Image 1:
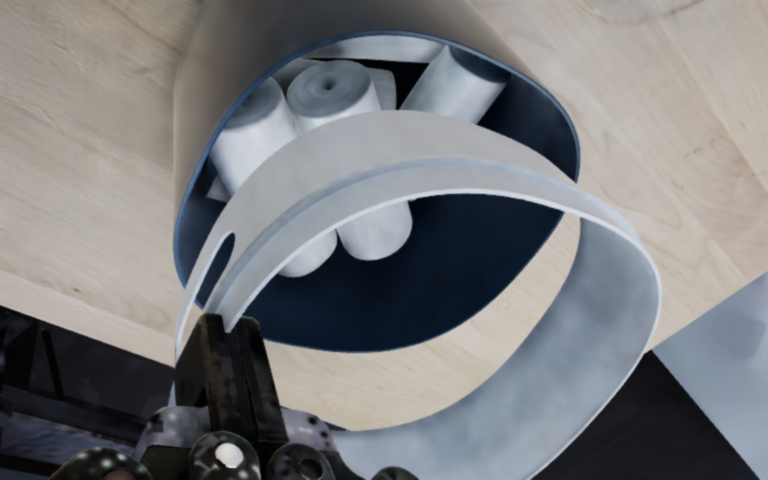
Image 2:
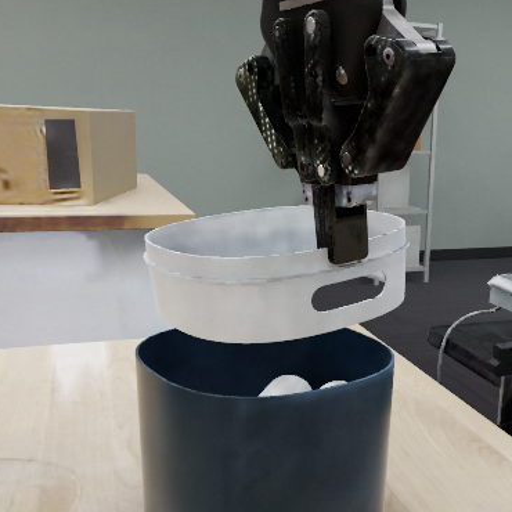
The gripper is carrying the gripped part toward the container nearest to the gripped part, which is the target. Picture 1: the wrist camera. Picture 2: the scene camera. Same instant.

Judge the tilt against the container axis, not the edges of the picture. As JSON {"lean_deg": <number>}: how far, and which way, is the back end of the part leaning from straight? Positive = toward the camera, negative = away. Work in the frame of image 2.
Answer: {"lean_deg": 3}
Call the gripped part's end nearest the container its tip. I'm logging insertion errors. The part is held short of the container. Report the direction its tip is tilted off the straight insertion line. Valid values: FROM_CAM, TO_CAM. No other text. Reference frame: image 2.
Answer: FROM_CAM
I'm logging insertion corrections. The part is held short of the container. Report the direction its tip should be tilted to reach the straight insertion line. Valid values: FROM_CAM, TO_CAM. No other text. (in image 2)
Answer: TO_CAM
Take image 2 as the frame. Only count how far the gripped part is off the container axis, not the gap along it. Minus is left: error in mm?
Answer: 8.1 mm
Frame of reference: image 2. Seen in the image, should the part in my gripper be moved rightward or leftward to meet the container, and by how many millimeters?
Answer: Leftward, 8.1 mm
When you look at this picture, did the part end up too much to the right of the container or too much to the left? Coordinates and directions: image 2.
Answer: right
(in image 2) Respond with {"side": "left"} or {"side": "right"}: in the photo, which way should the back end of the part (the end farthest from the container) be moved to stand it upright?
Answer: {"side": "right"}
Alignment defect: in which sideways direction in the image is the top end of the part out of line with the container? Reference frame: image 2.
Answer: Left
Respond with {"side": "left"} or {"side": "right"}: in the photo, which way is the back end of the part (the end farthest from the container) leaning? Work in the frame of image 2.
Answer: {"side": "left"}
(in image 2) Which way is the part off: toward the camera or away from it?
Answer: Away from the camera, 4.3 mm.
